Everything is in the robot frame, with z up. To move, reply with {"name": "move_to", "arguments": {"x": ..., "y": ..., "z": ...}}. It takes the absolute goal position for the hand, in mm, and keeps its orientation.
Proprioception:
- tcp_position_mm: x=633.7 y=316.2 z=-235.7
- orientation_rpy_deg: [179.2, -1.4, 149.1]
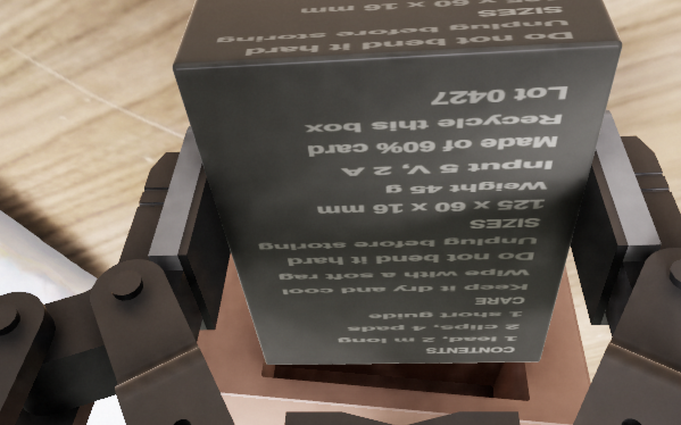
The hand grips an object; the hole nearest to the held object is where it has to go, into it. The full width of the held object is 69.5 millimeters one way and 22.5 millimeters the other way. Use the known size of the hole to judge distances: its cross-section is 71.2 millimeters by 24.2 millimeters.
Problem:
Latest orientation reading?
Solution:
[179.2, -1.4, 149.1]
